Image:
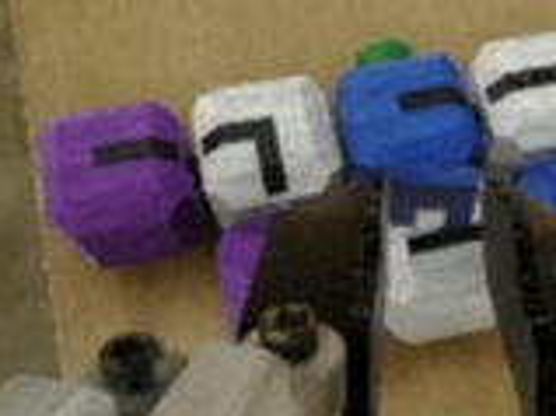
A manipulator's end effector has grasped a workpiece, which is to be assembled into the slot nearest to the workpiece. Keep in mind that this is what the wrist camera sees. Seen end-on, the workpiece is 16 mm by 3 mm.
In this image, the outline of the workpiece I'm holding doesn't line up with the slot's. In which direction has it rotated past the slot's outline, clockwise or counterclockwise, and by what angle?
Clockwise, 14°.

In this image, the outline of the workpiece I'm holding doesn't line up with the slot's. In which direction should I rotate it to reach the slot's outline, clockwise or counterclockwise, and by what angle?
Counterclockwise, 14°.

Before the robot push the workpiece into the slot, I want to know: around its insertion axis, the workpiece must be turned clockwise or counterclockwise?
Counterclockwise

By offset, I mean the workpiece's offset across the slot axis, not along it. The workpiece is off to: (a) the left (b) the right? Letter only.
a

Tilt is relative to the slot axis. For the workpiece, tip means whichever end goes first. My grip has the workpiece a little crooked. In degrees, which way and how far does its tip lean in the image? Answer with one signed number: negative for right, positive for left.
-3°

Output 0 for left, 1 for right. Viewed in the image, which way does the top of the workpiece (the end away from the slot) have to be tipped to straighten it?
1

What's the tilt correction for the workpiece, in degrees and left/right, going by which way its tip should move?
3° left
